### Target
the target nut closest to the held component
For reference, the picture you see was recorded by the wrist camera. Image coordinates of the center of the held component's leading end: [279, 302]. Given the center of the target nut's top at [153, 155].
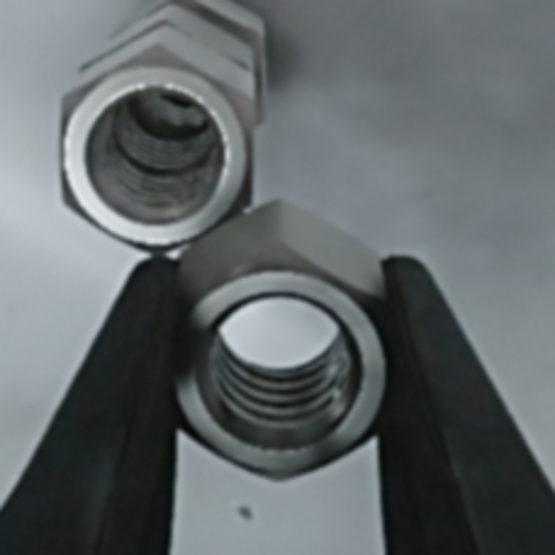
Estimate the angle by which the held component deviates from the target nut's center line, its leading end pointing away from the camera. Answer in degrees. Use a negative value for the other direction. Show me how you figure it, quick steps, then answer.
If it were straight, the held component would be seen about 30° from end-on
It's seen about 32° from end-on
Its back end leans 32 - 30 = 2° away from the camera, so its leading end points towards the camera
Answer: -2
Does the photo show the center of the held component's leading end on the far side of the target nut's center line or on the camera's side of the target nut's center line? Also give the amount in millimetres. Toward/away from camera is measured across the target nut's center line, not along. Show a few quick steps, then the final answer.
Leading end at [279, 302], target nut at [153, 155]
Gap along the axis ≈ 4.2 mm
Pushed straight on, it lands at [279, 283]
Its miss has a component of 107.4 px away from the camera
Scale that way ≈ 8.05 px/mm
Offset = 107.4 / 8.05 = 13.3 mm
Answer: Far side, 13.3 mm
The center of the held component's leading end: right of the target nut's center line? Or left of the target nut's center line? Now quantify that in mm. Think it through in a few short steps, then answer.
Leading end at [279, 302], target nut at [153, 155]
Gap along the axis ≈ 4.2 mm
Pushed straight on, it lands at [279, 283]
Its miss has a component of 142.8 px right
Scale that way ≈ 8.28 px/mm
Offset = 142.8 / 8.28 = 17.2 mm
Answer: Right, 17.2 mm
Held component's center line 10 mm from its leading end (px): [279, 359]
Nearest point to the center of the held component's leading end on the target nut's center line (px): [148, 169]
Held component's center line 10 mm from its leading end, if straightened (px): [279, 356]
